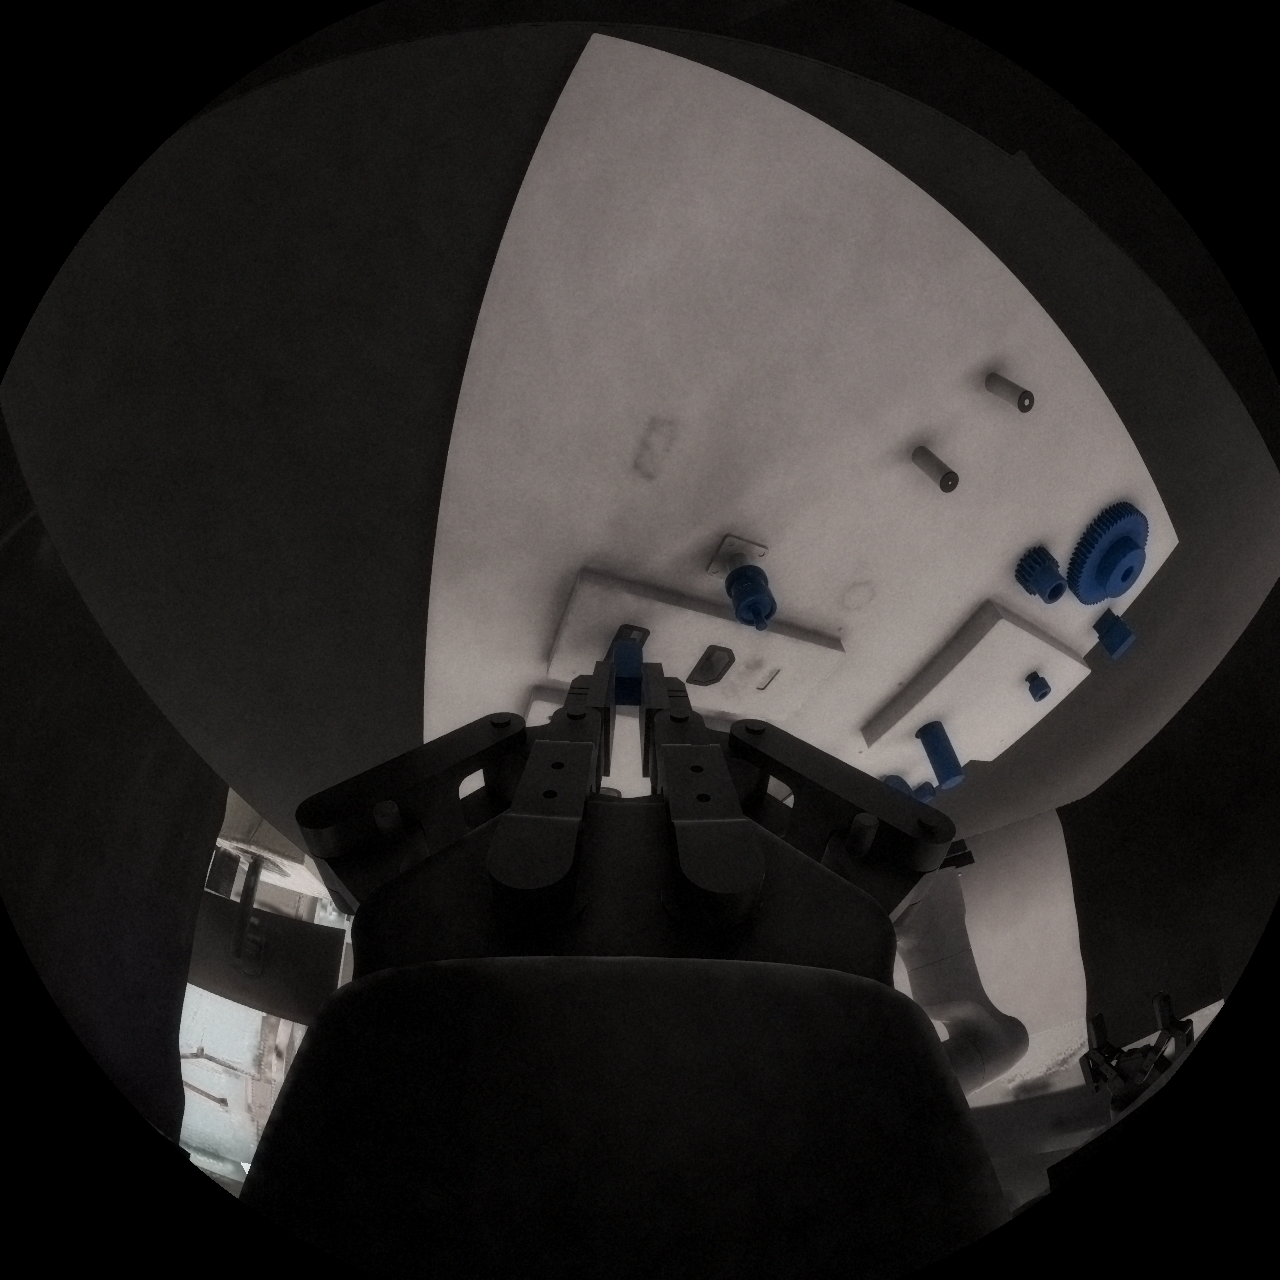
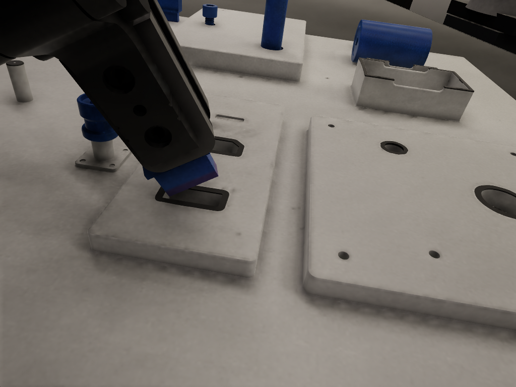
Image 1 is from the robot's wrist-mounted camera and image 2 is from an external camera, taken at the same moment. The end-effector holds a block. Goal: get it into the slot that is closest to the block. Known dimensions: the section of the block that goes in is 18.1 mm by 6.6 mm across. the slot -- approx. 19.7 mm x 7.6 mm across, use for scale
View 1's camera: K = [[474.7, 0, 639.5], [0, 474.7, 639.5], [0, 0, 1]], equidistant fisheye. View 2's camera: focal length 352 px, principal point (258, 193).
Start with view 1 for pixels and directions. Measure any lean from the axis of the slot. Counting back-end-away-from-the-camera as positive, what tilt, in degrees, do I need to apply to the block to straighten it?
27 degrees
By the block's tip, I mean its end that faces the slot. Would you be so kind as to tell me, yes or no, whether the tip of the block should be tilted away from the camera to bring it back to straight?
No
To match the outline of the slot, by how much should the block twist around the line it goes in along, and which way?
Clockwise, 18°.
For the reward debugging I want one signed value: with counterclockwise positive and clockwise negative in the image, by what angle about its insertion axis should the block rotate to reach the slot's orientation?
-18°
